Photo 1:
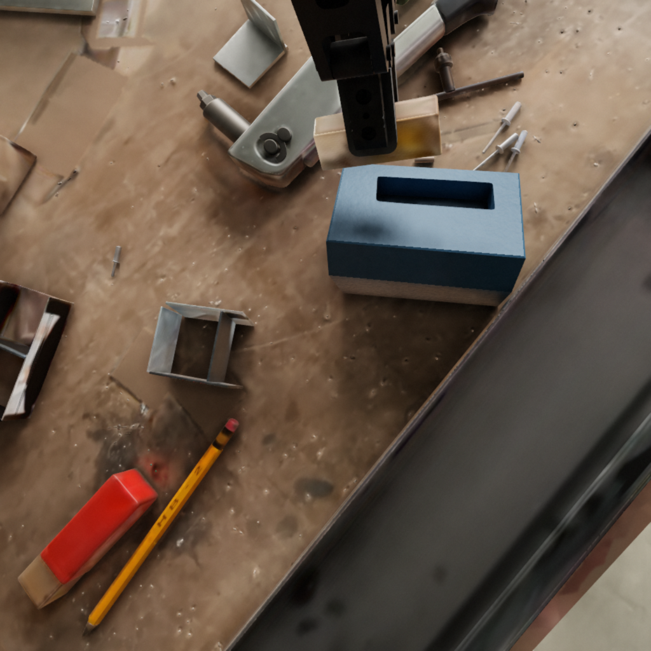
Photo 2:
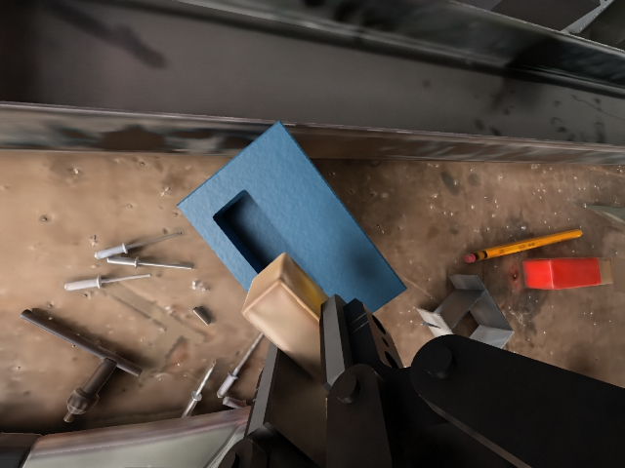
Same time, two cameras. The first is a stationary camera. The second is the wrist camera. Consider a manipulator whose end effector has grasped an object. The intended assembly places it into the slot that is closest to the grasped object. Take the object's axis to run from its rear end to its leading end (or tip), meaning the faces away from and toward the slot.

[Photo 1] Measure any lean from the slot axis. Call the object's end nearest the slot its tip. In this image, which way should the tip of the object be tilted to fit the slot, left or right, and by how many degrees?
Left, 11 degrees

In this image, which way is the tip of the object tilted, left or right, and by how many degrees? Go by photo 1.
Right, 11 degrees

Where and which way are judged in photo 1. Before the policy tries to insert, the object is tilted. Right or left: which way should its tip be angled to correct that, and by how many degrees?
Left, 11 degrees

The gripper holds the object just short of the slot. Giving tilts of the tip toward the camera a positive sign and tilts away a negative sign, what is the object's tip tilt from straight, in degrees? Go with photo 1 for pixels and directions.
+5°

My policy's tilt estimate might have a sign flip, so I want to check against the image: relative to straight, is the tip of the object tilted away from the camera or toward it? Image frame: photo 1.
The tip is tilted toward the camera.

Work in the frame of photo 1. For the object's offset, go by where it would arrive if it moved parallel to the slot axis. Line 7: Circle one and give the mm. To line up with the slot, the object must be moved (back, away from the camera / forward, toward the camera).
Back, away from the camera, 7.8 mm

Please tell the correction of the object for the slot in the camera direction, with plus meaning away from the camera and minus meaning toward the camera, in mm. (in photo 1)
+7.8 mm

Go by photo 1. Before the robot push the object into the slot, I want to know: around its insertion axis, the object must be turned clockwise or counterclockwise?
Clockwise

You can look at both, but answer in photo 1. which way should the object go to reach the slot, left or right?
right

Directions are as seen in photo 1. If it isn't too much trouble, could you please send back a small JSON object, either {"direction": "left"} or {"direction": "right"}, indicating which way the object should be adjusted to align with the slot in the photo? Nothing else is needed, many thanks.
{"direction": "right"}

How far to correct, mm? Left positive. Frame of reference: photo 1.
-29.2 mm
